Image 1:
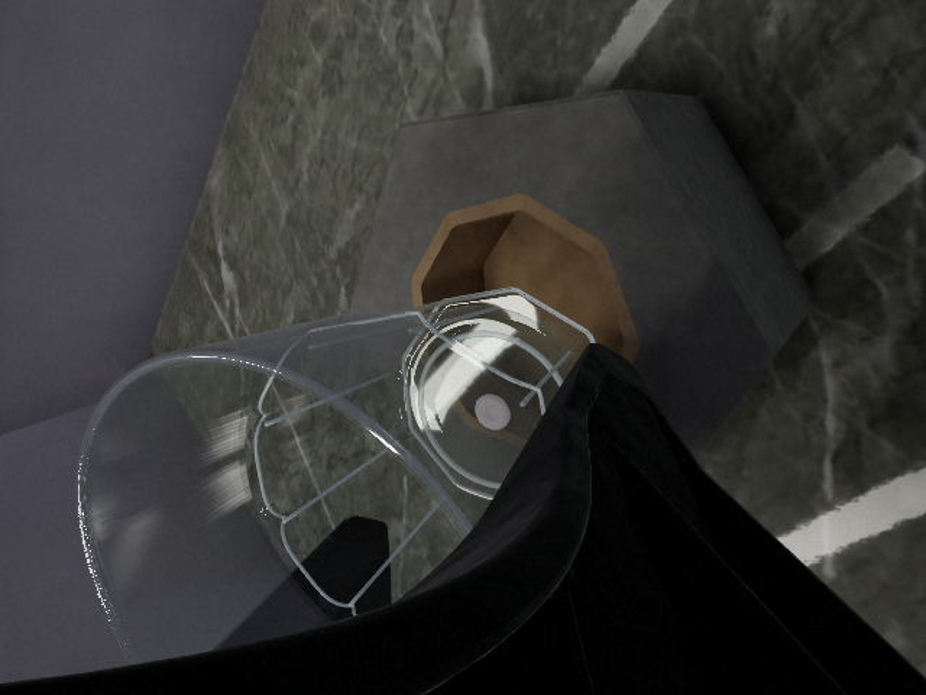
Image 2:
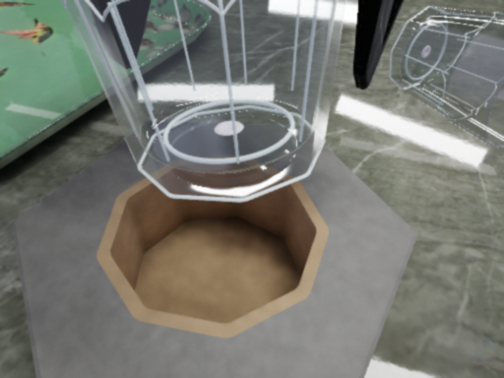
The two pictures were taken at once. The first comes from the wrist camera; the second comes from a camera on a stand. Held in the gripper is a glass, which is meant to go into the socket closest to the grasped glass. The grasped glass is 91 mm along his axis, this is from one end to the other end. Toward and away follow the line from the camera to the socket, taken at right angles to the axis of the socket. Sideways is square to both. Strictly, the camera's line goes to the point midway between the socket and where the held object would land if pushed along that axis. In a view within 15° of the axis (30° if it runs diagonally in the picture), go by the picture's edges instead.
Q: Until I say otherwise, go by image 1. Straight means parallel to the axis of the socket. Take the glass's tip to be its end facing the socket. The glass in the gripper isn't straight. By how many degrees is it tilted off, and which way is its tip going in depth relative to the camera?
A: 10°, tip away from the camera
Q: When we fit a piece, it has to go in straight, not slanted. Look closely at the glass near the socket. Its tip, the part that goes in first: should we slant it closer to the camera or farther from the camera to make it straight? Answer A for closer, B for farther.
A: A
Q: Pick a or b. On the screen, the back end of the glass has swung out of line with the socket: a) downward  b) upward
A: a
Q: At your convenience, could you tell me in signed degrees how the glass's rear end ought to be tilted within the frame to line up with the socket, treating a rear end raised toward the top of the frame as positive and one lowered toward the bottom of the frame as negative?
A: +5°
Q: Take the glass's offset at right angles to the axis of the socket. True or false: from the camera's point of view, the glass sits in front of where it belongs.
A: True
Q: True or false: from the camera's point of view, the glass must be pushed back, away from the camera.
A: True
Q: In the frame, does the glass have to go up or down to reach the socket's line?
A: It has to go up in the frame.
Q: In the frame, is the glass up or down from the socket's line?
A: It's down from the line in the frame.
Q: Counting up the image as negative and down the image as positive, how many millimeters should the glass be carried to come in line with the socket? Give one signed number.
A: -17 mm
